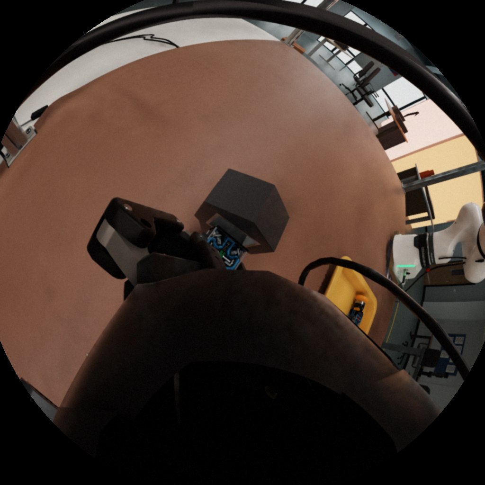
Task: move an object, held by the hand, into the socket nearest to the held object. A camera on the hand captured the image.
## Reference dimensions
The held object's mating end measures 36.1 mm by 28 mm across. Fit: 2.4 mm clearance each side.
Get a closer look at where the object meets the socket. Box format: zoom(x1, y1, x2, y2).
zoom(200, 170, 300, 270)
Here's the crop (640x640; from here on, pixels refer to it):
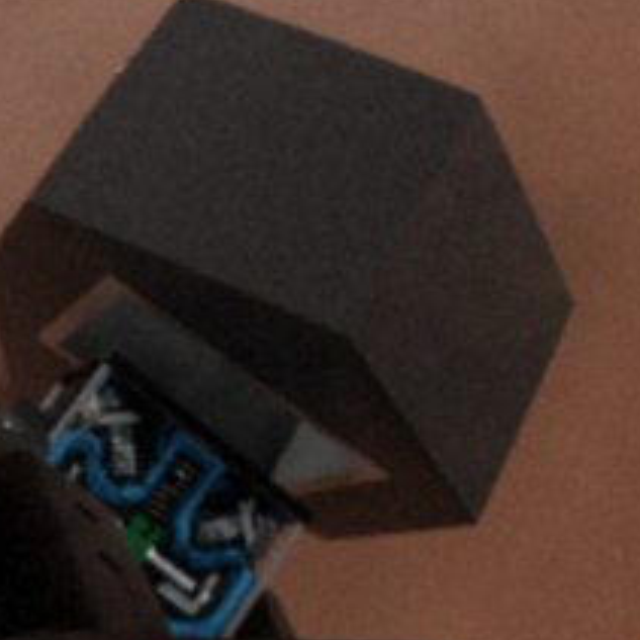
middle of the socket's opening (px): (201, 402)
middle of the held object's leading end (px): (182, 440)
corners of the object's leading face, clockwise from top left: (63, 373), (114, 349), (314, 514), (237, 514)
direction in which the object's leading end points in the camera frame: [0.54, -0.79, 0.28]
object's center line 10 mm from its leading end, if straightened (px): (148, 498)
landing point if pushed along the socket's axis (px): (200, 409)
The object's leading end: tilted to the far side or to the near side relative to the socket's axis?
near side
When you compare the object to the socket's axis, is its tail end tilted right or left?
left
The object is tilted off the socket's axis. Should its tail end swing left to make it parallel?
no
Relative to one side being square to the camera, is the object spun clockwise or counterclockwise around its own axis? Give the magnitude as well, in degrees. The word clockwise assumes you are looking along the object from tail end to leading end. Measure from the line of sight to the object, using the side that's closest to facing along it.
clockwise, 14°
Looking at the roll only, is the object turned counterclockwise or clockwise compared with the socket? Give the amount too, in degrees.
clockwise, 1°
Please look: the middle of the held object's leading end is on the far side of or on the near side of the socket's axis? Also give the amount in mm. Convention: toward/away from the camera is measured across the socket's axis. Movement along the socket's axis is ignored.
far side, 3 mm
